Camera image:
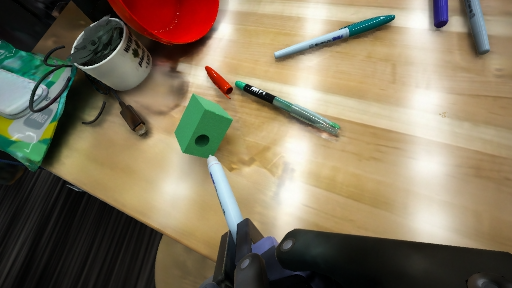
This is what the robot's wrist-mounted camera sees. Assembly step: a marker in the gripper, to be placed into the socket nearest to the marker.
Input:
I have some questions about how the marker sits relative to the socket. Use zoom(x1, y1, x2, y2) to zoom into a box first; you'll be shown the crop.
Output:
zoom(150, 100, 250, 200)
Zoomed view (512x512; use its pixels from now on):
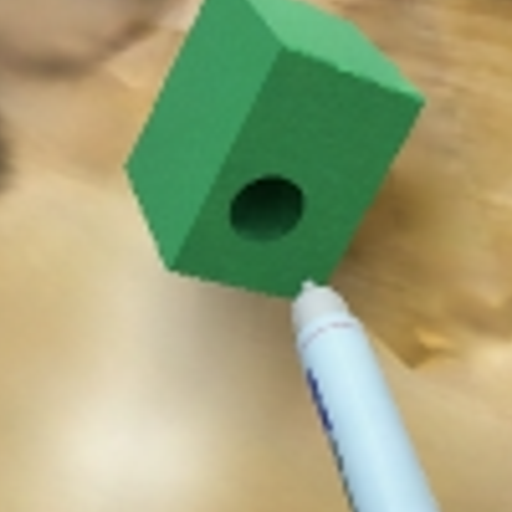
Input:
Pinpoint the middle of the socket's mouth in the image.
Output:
[267, 209]
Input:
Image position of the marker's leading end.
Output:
[306, 281]
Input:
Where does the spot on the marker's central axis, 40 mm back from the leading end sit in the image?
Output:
[374, 458]
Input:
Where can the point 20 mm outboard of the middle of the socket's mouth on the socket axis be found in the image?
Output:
[302, 268]
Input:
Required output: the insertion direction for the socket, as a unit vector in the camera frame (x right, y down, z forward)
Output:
[-0.47, -0.49, 0.73]
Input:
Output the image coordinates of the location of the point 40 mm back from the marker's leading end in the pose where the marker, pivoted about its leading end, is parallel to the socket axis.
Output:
[397, 436]
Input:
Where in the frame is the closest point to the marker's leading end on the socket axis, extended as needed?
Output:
[303, 271]
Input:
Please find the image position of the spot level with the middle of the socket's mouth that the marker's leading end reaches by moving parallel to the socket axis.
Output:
[270, 219]
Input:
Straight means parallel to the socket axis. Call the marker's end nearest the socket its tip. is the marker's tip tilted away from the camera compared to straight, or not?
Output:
no
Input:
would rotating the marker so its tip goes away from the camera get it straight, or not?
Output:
yes
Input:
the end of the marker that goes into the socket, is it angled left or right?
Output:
right
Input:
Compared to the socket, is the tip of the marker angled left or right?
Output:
Right.
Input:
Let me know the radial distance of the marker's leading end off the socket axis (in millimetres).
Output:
2.1 mm
